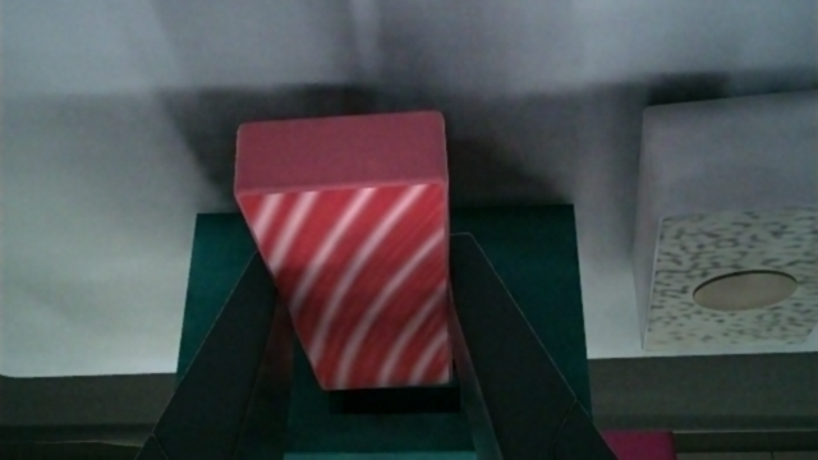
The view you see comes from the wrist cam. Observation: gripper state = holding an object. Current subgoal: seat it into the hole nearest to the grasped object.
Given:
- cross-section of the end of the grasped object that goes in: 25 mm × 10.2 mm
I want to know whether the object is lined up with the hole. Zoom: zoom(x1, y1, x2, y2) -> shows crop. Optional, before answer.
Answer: zoom(210, 80, 590, 460)
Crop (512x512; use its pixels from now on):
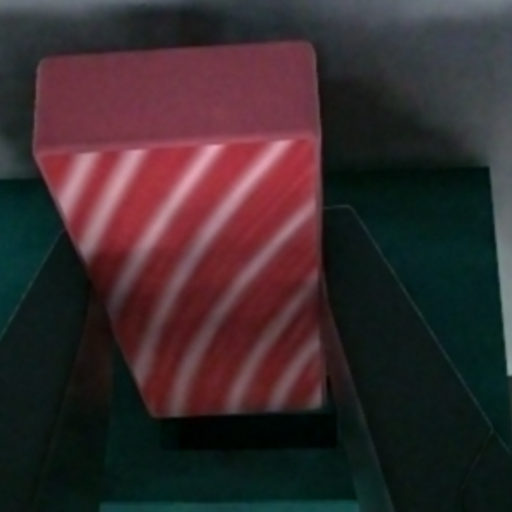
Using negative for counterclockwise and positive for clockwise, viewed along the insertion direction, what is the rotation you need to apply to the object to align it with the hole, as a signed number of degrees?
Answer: +3°
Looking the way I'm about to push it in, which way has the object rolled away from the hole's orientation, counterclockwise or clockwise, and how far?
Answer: Counterclockwise, 3°.
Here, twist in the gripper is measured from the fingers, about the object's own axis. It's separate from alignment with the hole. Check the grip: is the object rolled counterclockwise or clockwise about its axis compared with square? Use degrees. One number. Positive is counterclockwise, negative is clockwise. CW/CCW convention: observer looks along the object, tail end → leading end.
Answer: -1
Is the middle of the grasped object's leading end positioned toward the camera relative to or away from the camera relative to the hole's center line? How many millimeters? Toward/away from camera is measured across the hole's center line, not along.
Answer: away, 3.2 mm
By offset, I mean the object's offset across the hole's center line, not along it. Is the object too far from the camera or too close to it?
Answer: Too far from the camera, by 3.2 mm.
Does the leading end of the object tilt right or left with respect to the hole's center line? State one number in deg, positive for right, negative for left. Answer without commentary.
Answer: -1
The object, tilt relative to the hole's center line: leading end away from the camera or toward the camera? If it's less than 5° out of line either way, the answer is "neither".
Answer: neither
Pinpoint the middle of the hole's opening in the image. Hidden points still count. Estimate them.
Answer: (248, 412)
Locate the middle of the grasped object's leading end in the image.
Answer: (237, 380)
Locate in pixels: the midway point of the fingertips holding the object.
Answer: (224, 229)
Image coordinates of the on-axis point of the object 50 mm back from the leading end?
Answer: (202, 223)
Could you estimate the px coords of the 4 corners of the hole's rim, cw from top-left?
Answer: (162, 377), (336, 375), (337, 448), (159, 450)
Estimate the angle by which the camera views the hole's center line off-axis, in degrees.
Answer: 17°
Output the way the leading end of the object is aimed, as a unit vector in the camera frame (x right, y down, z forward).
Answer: [0.05, 0.47, 0.88]
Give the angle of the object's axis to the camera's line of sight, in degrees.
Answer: 20°
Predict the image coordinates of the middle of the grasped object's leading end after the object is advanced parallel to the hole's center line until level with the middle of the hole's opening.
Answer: (240, 392)
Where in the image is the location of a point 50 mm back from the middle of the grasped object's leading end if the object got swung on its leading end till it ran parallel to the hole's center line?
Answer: (195, 231)
